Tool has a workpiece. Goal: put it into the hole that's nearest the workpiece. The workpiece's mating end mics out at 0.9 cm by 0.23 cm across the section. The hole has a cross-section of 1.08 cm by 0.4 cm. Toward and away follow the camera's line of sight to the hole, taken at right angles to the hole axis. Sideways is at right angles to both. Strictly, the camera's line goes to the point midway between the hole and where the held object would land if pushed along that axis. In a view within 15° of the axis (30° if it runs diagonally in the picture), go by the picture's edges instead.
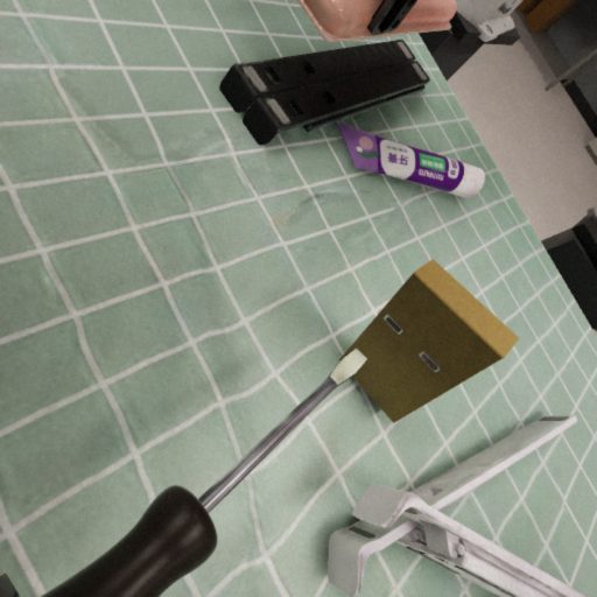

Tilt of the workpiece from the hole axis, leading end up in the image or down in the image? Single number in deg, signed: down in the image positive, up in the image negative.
-4
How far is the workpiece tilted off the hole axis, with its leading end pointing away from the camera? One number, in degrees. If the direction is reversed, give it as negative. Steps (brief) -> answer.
If it were straight, the workpiece would be seen about 53° from end-on
It's seen about 47° from end-on
Its back end leans 53 - 47 = 6° closer to the camera, so its leading end points farther from the camera
Answer: 6
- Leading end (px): (361, 353)
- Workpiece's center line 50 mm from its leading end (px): (298, 414)
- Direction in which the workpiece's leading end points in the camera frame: [0.64, -0.40, 0.66]
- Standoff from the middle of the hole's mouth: 33.2 mm
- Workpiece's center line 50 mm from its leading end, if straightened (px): (288, 411)
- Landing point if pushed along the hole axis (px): (398, 324)
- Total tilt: 7 degrees
